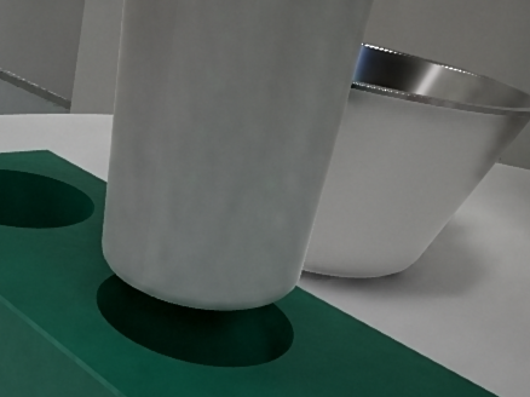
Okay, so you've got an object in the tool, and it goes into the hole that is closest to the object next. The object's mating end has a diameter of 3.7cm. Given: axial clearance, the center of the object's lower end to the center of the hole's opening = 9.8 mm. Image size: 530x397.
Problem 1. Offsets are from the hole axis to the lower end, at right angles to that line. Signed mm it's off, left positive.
1 mm

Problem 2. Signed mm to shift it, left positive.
-1 mm

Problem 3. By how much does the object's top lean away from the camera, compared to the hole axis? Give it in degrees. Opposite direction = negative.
-3

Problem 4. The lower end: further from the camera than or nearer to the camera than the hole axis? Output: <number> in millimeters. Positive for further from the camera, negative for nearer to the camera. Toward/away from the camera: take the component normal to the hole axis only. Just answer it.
-1

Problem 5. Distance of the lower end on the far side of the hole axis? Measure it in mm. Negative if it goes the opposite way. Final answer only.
-1

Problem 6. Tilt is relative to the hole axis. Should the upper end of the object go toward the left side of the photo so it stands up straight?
No
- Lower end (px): (198, 266)
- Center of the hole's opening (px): (195, 310)
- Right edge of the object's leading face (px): (295, 283)
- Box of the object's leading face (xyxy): [103, 226, 294, 315]
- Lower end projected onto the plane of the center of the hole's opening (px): (187, 311)
